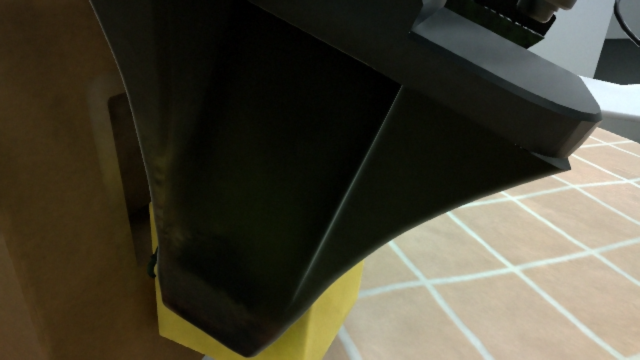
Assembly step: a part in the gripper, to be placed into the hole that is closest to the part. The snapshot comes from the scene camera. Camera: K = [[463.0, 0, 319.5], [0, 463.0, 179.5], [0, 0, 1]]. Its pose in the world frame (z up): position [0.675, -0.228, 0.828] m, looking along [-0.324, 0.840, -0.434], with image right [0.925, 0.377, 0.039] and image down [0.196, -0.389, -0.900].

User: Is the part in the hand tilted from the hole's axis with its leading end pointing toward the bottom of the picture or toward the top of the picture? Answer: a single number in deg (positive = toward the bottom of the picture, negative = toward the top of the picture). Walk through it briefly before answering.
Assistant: Leading end at (204, 235)
30 mm back along its center line: (319, 278)
If it were straight, that would be at (321, 268)
The difference has a component of 10.6 px toward the bottom of the picture
At about 4.71 px/mm, that's 10.6 / 4.71 = 2.3 mm
Its rear end leans asin(2.3 / 30) = 4° that way, so its leading end points toward the top of the picture
So: -4
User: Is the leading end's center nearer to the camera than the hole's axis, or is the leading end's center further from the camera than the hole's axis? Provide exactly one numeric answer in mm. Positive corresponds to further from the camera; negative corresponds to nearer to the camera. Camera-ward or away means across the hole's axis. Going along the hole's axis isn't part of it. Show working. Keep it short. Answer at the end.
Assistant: Leading end at (204, 235), hole at (183, 158)
Gap along the axis ≈ 4.6 mm
Pushed straight in, it lands at (187, 231)
Its miss has a component of 24.0 px further from the camera
Scale that way ≈ 2.51 px/mm
Offset = 24.0 / 2.51 = 9.6 mm
So: 9.6
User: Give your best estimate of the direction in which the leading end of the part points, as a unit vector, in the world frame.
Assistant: [-1.00, 0.03, 0.07]
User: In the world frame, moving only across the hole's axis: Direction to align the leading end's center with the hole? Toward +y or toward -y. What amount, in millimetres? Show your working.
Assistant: Move toward the bottom of the picture ≈ -16.1 mm, along [0.00, -0.55, -0.83]
Move further from the camera ≈ -9.5 mm, along [0.00, 0.83, -0.55]
y: -16.1 × -0.55 + -9.5 × 0.83 = 1.0 mm
So: +y, 1.0 mm
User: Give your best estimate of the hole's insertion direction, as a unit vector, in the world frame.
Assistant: [-1.00, 0.00, 0.00]
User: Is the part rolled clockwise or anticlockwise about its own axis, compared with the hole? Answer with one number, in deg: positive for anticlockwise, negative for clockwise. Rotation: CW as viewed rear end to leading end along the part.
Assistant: -1
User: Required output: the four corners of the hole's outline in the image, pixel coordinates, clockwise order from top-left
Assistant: (106, 98), (223, 58), (231, 195), (138, 271)
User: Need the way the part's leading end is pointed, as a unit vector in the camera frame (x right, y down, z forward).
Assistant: [-0.91, -0.27, 0.32]
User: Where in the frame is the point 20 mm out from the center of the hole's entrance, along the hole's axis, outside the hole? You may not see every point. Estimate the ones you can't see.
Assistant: (262, 175)
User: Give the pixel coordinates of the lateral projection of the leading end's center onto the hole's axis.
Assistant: (200, 161)
